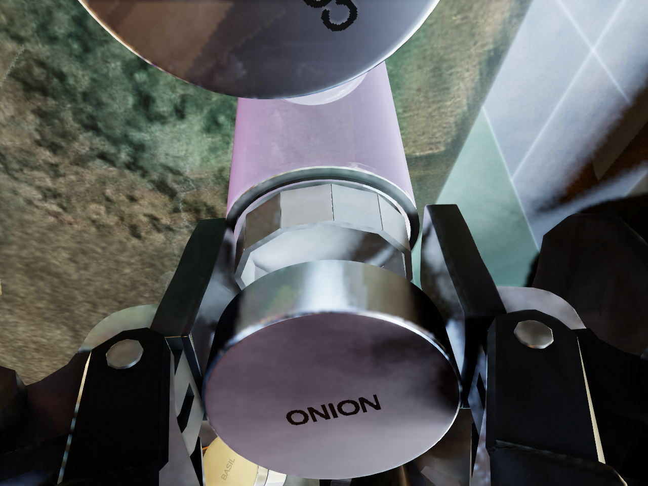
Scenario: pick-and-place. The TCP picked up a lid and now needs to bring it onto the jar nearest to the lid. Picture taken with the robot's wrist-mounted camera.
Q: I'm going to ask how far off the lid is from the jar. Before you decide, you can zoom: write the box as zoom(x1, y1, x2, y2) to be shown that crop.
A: zoom(140, 86, 540, 486)
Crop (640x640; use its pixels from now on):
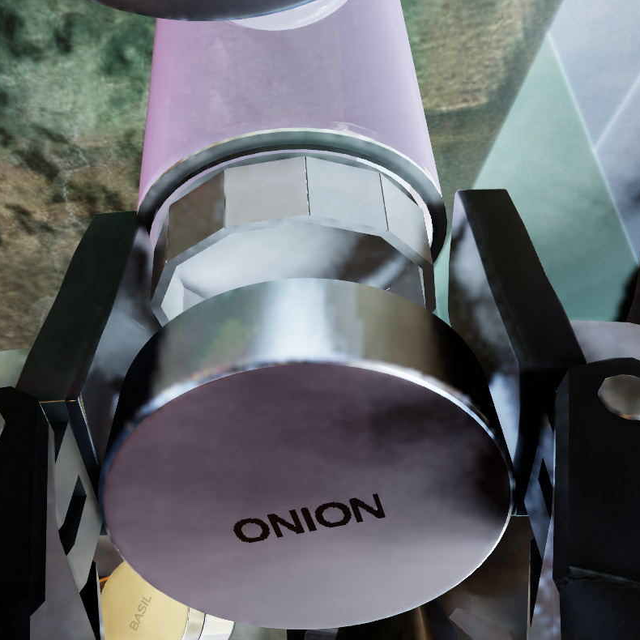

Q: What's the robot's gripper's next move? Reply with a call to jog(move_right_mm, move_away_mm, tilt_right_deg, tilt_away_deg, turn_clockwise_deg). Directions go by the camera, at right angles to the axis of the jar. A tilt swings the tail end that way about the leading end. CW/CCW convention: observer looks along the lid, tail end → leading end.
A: jog(-0.4, 0.4, 1, 19, 0)
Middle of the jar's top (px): [294, 307]
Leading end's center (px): [304, 426]
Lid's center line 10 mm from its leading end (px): [306, 496]
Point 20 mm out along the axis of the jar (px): [302, 452]
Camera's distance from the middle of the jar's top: 10.2 cm
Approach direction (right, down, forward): [-0.04, -0.79, 0.61]

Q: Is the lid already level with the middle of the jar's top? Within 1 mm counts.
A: No
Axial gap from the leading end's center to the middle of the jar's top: 17.1 mm
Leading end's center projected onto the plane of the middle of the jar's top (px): [297, 305]
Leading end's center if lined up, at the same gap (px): [301, 428]
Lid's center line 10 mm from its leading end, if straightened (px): [309, 511]
